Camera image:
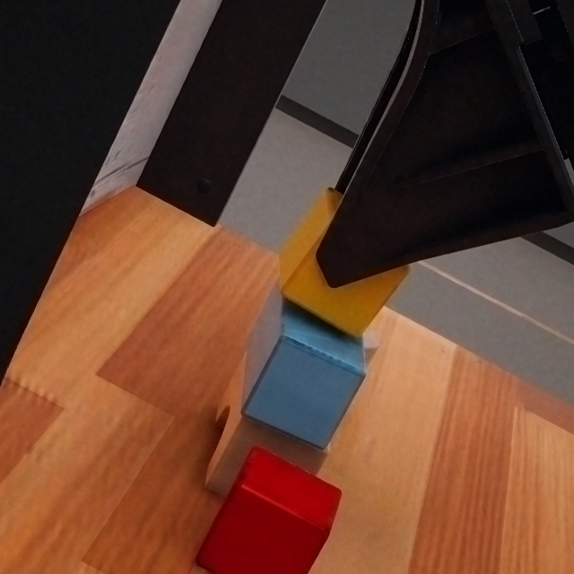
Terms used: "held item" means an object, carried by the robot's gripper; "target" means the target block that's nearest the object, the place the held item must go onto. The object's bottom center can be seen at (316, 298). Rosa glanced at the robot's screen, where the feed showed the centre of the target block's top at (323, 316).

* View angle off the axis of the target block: 70°
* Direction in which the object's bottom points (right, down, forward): [-0.56, 0.76, 0.33]
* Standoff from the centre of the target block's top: 4.4 mm
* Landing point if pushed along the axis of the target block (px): (310, 309)
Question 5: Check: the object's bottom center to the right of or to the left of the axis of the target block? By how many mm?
Left, 4.9 mm
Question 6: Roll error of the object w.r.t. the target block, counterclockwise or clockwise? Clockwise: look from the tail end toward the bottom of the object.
Counterclockwise
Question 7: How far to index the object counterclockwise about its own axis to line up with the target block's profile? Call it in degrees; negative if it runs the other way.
-3
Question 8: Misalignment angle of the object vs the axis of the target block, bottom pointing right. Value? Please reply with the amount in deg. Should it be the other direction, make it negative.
-8
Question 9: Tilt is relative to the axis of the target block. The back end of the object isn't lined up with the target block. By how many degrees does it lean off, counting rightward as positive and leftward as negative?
+8°
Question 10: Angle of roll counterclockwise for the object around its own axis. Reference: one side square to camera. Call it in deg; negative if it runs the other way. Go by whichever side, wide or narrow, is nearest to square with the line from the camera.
+16
